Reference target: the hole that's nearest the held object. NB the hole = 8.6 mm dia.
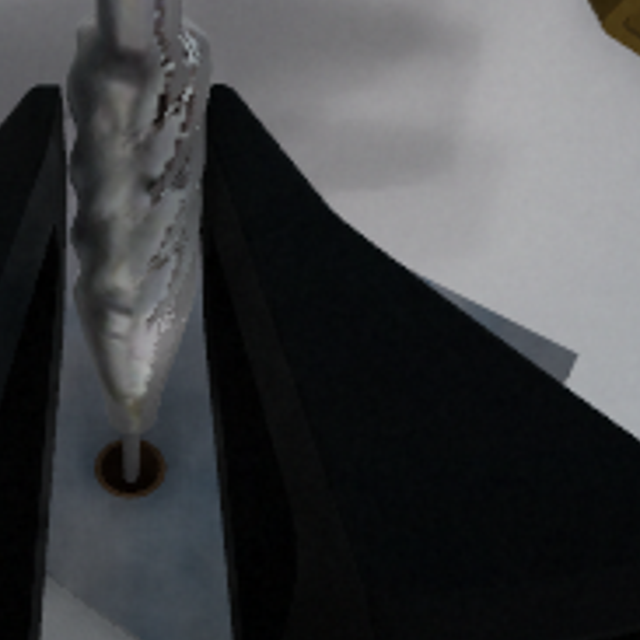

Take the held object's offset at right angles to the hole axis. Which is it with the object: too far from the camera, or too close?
Too close to the camera, 2 mm.
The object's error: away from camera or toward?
Toward the camera.
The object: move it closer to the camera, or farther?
Farther
